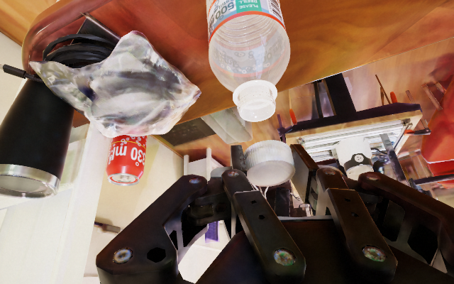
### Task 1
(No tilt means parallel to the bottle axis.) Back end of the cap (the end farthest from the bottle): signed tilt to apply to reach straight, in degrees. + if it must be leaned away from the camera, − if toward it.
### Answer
10°

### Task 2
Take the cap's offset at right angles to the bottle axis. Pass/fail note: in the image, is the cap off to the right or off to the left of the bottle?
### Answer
Off to the right

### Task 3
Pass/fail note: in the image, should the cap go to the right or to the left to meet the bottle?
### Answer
To the left

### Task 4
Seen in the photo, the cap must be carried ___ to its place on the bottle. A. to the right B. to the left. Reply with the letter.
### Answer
B
